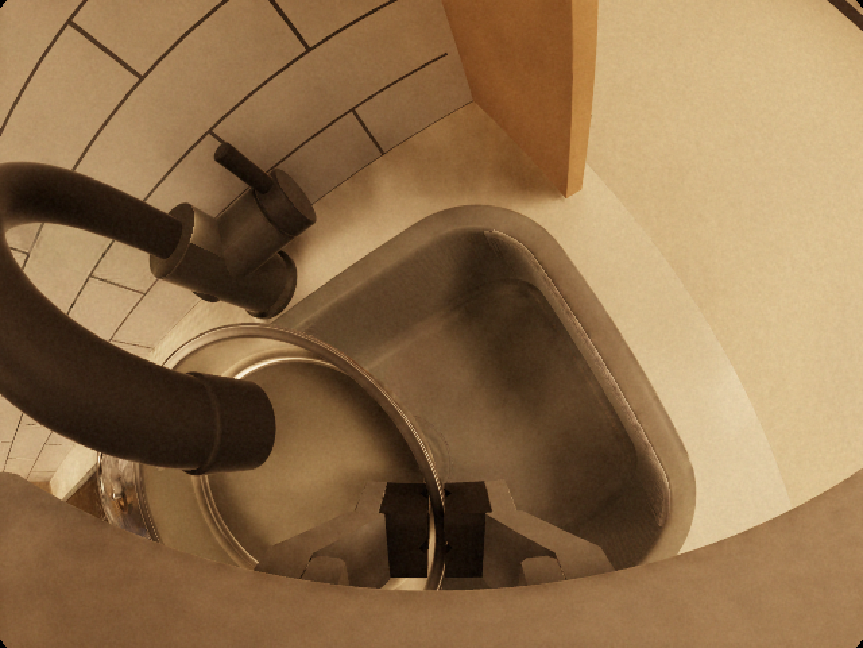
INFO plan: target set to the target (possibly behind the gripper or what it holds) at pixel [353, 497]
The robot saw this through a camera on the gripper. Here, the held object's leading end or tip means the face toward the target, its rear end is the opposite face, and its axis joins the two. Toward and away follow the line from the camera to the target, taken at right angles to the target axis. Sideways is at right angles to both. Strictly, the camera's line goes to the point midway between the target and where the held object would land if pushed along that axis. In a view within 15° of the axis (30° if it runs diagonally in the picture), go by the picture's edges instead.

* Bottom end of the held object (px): (302, 485)
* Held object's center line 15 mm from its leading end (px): (279, 499)
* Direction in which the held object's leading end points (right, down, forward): [0.10, 0.11, 0.99]
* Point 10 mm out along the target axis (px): (341, 503)
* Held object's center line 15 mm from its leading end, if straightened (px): (271, 493)
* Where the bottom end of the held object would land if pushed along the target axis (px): (357, 467)
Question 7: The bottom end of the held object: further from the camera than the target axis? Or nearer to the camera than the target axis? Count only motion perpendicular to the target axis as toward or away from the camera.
Nearer
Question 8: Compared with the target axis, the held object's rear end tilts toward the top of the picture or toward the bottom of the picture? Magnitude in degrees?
9 degrees down
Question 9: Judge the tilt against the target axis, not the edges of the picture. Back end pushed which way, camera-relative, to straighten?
Away from the camera.
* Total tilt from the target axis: 11 degrees
